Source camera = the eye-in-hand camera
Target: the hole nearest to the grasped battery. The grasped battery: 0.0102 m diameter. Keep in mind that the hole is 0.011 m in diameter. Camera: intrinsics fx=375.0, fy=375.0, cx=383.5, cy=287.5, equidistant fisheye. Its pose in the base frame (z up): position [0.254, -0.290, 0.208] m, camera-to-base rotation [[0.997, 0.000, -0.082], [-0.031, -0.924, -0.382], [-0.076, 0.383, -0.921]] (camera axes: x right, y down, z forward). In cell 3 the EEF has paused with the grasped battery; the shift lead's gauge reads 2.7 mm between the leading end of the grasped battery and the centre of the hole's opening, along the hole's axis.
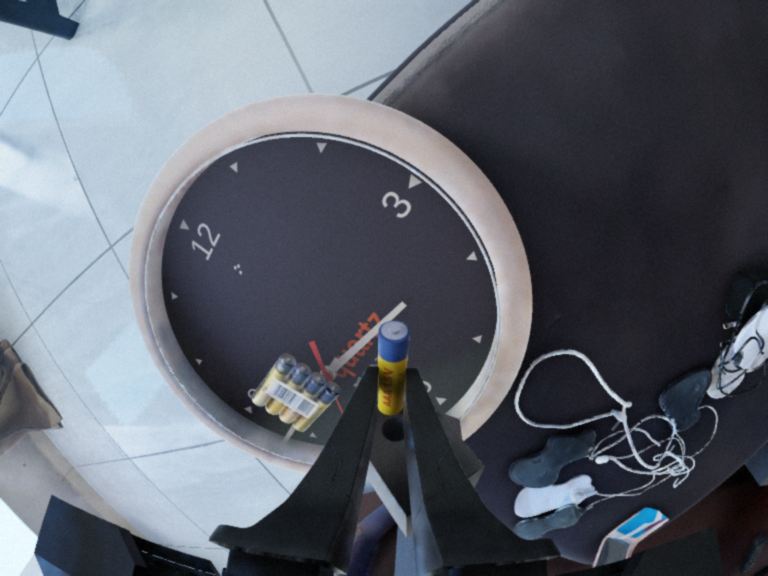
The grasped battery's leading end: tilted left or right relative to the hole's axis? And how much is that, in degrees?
4° left

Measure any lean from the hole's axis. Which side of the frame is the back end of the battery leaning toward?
Right
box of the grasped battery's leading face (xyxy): [377, 395, 402, 416]
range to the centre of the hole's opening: 15.2 cm
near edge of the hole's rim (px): [396, 441]

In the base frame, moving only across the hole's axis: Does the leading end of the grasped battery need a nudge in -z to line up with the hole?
no
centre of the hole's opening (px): [395, 429]

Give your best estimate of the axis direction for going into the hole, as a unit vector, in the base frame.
[0.00, -0.94, -0.33]
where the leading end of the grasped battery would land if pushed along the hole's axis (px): [390, 408]
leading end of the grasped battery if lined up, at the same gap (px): [395, 426]
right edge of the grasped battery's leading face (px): [402, 405]
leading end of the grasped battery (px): [390, 405]

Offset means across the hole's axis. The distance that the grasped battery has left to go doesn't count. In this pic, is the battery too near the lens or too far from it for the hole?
Too far

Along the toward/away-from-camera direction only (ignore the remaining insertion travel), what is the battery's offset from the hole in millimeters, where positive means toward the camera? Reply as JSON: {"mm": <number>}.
{"mm": -9.7}
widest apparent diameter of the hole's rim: 28 px
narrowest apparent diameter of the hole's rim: 24 px

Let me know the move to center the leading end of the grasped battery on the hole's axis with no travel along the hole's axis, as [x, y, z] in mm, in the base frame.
[2.5, -3.1, 8.9]

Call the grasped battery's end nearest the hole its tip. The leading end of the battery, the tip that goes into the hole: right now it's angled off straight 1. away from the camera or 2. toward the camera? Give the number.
2

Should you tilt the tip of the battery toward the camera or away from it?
away
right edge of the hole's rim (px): [409, 428]
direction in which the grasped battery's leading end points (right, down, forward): [-0.02, 0.79, 0.61]

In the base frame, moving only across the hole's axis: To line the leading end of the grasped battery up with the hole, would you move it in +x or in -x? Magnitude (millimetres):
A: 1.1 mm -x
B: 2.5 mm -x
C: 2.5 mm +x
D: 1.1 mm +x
C
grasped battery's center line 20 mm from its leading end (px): [391, 375]
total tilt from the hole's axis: 6°
